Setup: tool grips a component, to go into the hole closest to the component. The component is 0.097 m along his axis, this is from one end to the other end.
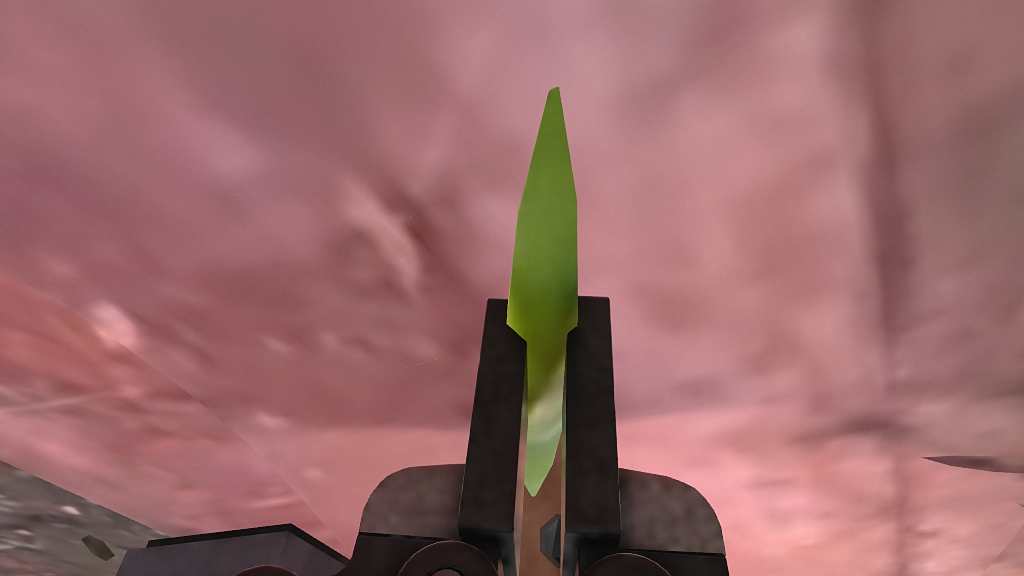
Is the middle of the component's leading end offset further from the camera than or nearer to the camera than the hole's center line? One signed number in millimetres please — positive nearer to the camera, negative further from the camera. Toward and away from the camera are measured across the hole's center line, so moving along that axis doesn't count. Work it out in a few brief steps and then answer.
Leading end at (533, 494), hole at (566, 540)
Gap along the axis ≈ 33.6 mm
Pushed straight in, it lands at (527, 550)
Its miss has a component of 17.1 px nearer to the camera
Scale that way ≈ 3.88 px/mm
Offset = 17.1 / 3.88 = 4.4 mm
=> 4.4

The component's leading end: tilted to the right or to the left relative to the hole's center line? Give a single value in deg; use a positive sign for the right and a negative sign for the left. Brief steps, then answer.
Leading end at (533, 494)
50 mm back along its center line: (539, 354)
If it were straight, that would be at (546, 361)
The difference has a component of 8.0 px to the left
At about 6.22 px/mm, that's 8.0 / 6.22 = 1.3 mm
Its rear end leans asin(1.3 / 50) = 1° that way, so its leading end points to the right
=> 1

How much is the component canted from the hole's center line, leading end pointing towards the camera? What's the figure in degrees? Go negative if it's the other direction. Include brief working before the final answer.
If it were straight, the component would be seen about 24° from end-on
It's seen about 26° from end-on
Its rear end leans 26 - 24 = 2° further from the camera, so its leading end points nearer to the camera
=> 2

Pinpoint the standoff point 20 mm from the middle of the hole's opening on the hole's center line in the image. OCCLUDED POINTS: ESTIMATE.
(573, 509)

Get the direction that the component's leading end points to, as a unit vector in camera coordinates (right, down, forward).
[0.00, 0.69, 0.72]
